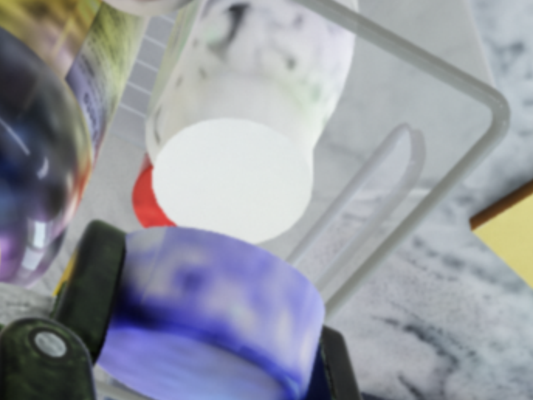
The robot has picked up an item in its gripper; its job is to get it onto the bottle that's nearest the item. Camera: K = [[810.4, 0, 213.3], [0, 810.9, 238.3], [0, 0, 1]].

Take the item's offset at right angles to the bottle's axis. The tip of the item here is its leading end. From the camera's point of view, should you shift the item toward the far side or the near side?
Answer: The far side

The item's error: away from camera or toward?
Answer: Toward the camera.

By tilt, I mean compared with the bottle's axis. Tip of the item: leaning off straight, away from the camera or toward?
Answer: Toward

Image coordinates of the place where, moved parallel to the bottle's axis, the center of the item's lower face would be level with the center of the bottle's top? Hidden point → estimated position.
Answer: (238, 151)

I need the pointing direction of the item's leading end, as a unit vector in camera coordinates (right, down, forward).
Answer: [0.28, -0.83, 0.48]

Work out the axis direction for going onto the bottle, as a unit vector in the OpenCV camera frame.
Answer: [0.12, -0.66, 0.74]

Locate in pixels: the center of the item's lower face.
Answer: (216, 287)

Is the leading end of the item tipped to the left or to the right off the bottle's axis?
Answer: right

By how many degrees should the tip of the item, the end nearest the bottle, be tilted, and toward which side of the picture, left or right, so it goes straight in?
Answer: 8.0° to the left

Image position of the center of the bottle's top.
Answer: (231, 186)

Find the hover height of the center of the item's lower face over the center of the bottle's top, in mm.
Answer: 41.2 mm

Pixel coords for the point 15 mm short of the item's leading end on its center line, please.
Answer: (191, 364)
